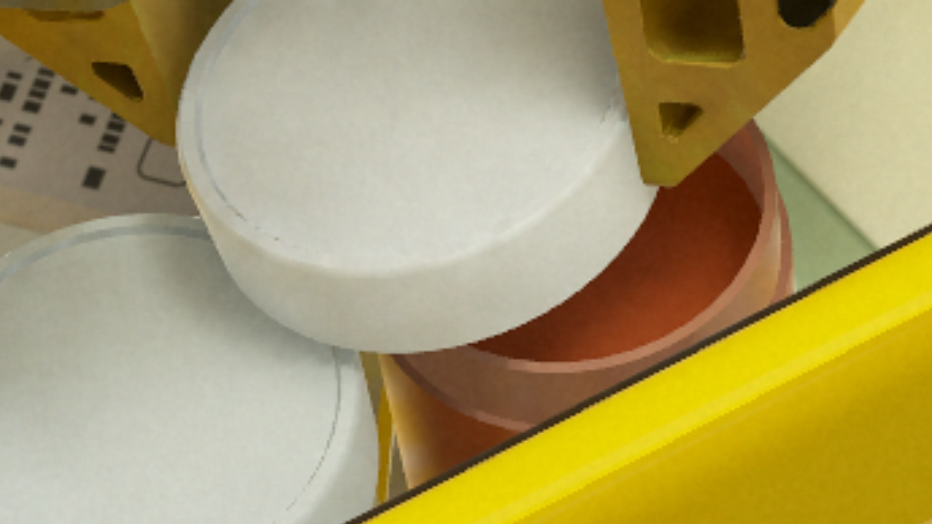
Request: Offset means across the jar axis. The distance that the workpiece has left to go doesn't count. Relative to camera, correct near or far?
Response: Near
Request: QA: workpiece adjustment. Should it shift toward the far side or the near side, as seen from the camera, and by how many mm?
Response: Near side, 2.6 mm
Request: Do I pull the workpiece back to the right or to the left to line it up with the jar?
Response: right
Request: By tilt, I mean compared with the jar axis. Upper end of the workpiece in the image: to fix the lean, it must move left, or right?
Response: right
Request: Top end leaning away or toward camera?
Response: away
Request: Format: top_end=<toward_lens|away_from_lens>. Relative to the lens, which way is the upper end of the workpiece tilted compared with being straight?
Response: top_end=away_from_lens
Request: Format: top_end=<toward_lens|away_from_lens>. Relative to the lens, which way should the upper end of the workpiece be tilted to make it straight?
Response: top_end=toward_lens
